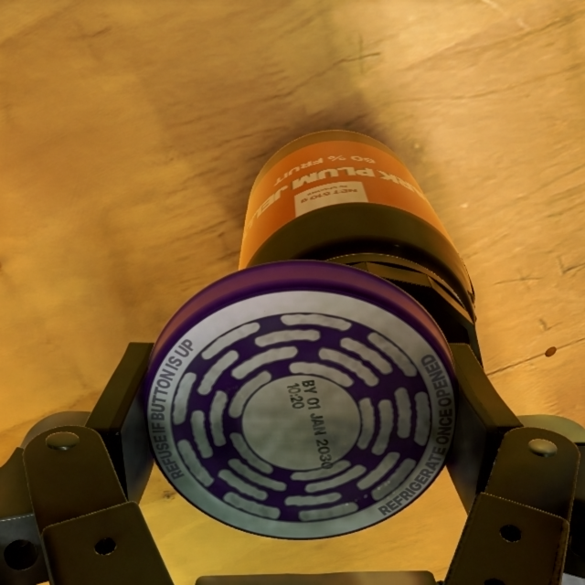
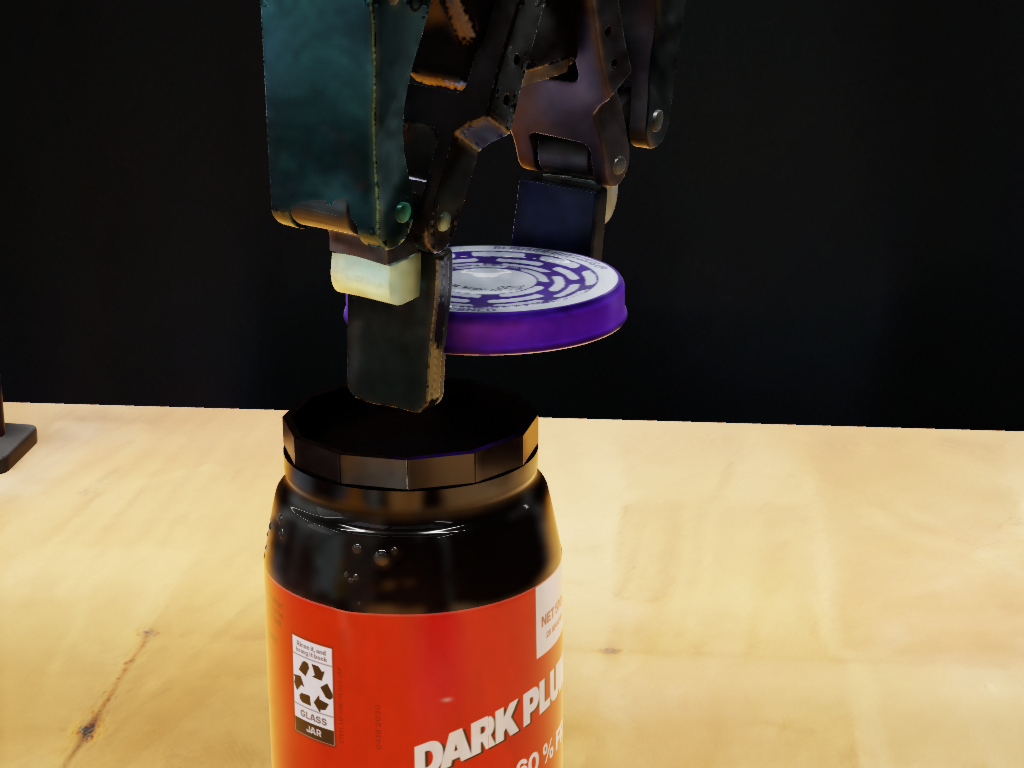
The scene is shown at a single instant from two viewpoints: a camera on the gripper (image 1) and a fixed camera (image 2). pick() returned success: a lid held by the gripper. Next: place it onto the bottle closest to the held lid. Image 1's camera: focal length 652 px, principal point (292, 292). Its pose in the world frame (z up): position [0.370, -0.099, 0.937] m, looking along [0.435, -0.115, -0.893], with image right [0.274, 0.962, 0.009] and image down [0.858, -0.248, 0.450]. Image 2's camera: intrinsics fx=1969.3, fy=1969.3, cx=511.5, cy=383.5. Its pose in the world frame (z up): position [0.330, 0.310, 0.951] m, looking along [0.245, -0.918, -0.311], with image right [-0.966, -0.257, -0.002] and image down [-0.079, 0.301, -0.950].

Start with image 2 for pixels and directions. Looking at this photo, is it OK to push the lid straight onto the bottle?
No. Shift the lid 17.6 mm left and 8.9 mm closer to the camera. Then push it straight on.
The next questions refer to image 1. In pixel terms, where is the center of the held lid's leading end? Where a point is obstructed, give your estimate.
(300, 399)
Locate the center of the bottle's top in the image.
(366, 381)
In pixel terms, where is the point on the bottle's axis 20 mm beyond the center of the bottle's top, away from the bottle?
(376, 431)
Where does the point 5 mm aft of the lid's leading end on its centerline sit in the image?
(301, 414)
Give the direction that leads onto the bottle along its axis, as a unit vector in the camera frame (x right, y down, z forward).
[-0.01, -0.45, 0.89]
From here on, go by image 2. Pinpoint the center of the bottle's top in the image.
(411, 414)
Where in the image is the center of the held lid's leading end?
(485, 315)
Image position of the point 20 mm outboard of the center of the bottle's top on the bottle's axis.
(410, 333)
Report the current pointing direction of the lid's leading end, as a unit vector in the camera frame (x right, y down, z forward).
[0.00, 0.95, 0.30]
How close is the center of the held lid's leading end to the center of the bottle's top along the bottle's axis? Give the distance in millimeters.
21.5 mm
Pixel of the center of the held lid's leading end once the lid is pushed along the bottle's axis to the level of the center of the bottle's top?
(486, 401)
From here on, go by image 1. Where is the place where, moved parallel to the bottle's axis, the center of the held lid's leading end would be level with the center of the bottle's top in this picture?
(299, 347)
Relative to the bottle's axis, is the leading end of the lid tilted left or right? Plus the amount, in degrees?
right, 1°
